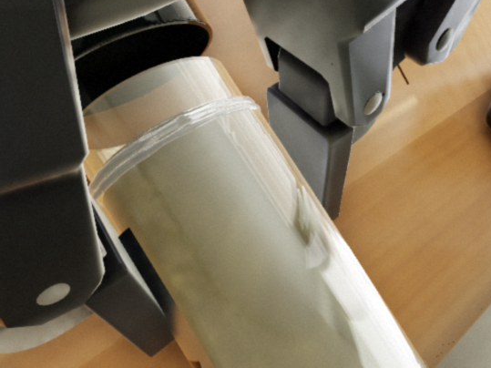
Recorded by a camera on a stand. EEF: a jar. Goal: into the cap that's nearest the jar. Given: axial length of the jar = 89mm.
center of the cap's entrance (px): [130, 75]
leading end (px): [153, 107]
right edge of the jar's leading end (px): [224, 70]
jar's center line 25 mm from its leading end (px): [208, 195]
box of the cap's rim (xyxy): [31, 24, 209, 119]
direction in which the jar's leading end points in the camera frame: [-0.55, -0.84, 0.06]
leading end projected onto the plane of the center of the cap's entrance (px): [133, 74]
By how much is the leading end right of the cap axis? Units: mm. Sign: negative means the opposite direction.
0.7
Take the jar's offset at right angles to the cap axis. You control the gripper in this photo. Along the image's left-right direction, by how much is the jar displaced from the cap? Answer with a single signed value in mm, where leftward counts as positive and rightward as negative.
-0.7 mm
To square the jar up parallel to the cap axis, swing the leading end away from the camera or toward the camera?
toward
